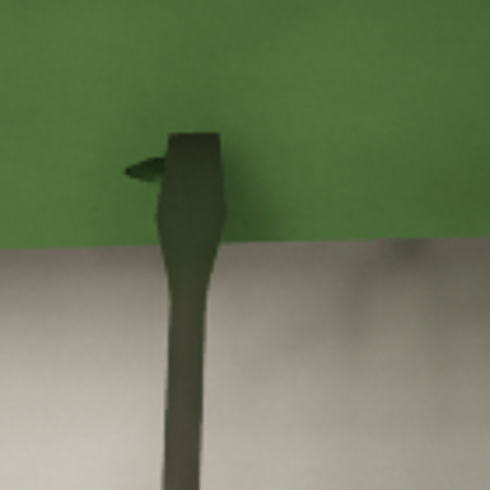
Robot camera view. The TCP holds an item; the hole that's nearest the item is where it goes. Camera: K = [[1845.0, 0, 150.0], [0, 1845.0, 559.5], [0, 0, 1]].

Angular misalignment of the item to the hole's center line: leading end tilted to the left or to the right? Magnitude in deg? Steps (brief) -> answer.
Leading end at (194, 134)
20 mm back along its center line: (186, 348)
If it were straight, that would be at (181, 344)
The difference has a component of 5.3 px to the right
At about 13.39 px/mm, that's 5.3 / 13.39 = 0.4 mm
Its tail end leans asin(0.4 / 20) = 1° that way, so its leading end points to the left
Answer: 1° left
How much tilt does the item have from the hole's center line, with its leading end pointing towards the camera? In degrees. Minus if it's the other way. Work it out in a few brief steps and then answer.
Leading end at (194, 134)
20 mm back along its center line: (186, 348)
If it were straight, that would be at (181, 344)
The difference has a component of 3.2 px further from the camera
At about 7.44 px/mm, that's 3.2 / 7.44 = 0.4 mm
Its tail end leans asin(0.4 / 20) = 1° that way, so its leading end points nearer to the camera
Answer: 1
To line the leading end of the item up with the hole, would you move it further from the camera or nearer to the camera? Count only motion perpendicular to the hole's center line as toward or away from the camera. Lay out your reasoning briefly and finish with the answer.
Leading end at (194, 134), hole at (163, 171)
Gap along the axis ≈ 1.9 mm
Pushed straight in, it lands at (195, 114)
Its miss has a component of 58.1 px nearer to the camera
Scale that way ≈ 8.0 px/mm
Offset = 58.1 / 8.0 = 7.3 mm
Answer: further
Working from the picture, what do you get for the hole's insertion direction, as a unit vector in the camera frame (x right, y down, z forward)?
[0.06, -0.89, 0.45]
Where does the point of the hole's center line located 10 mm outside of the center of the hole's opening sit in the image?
(156, 269)
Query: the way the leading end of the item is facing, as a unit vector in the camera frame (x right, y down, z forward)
[0.04, -0.90, 0.43]
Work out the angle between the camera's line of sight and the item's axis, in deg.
51
